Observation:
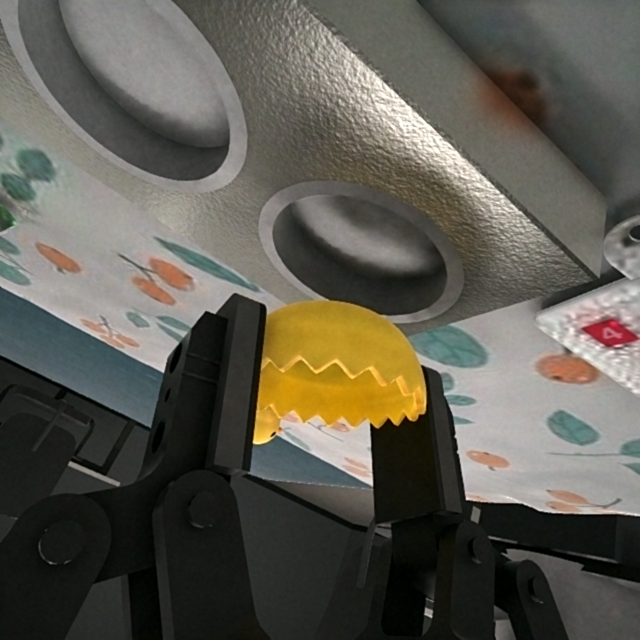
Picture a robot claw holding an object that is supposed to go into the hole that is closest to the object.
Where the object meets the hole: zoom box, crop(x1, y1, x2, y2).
crop(230, 80, 590, 440)
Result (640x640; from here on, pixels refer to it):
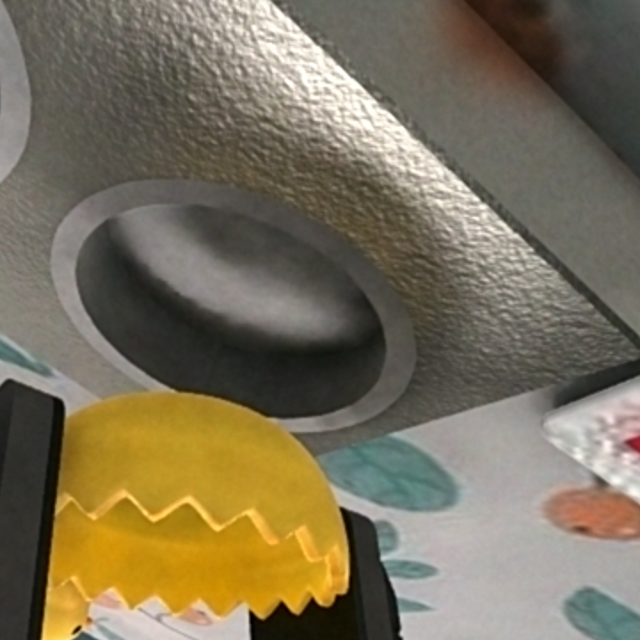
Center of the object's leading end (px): (183, 430)
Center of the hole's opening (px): (223, 326)
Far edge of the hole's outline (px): (194, 399)
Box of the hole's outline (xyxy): [75, 203, 385, 418]
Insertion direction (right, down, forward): [0.35, -0.82, 0.45]
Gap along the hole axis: 16 mm
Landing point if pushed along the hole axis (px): (218, 346)
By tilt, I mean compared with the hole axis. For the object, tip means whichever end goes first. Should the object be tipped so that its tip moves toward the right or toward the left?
Its tip should move toward the right.
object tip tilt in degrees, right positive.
-14
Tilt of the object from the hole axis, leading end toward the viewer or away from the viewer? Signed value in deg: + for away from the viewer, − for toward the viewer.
-1
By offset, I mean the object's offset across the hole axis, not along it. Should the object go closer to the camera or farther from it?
Closer
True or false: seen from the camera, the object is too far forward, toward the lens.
False
